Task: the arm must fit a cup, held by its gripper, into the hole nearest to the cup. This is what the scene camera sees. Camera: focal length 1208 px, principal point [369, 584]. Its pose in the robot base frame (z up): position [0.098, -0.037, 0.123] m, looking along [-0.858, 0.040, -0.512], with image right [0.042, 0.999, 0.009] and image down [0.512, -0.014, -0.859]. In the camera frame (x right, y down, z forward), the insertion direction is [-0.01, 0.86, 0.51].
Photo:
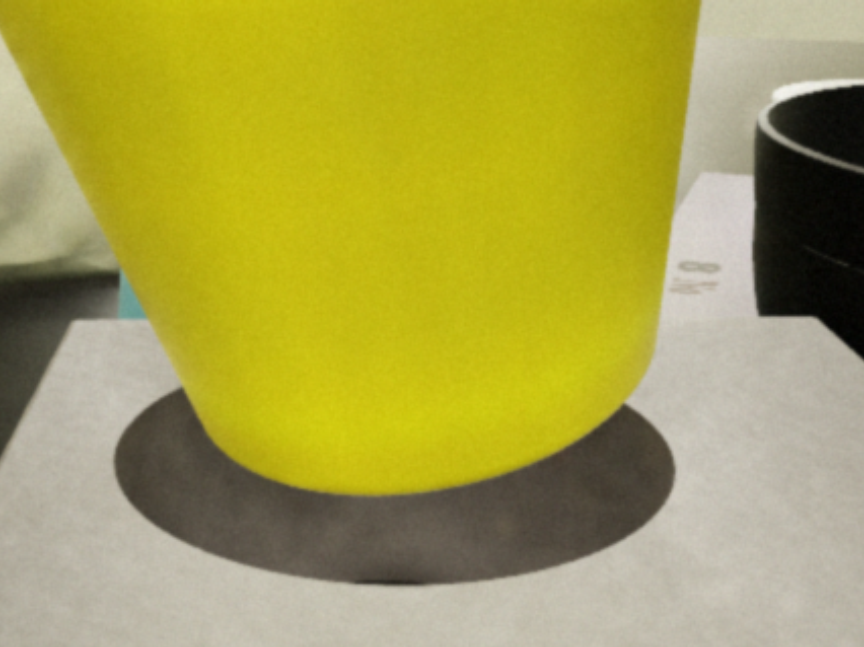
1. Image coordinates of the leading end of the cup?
[423, 364]
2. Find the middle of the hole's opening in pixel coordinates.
[393, 444]
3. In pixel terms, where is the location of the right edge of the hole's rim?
[671, 450]
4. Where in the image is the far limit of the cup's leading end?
[417, 262]
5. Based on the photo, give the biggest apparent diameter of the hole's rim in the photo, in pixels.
560 px
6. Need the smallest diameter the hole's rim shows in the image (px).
236 px
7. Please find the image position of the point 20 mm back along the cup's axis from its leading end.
[395, 206]
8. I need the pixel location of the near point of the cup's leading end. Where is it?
[430, 499]
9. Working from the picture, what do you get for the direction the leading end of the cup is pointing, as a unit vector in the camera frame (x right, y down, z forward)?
[0.18, 0.75, 0.64]
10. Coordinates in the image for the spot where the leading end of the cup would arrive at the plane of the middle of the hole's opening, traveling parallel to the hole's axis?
[421, 426]
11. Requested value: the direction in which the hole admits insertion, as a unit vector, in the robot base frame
[0.00, 0.00, -1.00]
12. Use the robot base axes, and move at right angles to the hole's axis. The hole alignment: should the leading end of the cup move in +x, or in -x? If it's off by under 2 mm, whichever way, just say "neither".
+x
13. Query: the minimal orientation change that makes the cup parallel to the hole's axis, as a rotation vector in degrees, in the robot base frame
[-11, -9, 0]
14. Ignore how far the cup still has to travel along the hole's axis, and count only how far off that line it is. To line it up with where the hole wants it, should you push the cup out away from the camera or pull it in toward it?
Pull in
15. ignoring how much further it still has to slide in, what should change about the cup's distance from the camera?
make it closer
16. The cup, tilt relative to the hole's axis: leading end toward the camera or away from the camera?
Away
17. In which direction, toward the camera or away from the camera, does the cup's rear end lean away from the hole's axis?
Toward
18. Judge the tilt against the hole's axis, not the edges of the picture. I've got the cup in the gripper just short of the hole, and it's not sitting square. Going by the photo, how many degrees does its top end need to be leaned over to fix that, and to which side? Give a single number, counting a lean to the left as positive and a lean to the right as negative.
-11°
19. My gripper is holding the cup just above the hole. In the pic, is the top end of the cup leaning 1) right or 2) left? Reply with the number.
2
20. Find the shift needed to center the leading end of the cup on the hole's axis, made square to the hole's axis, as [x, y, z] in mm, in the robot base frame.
[5.1, -3.7, 0.0]
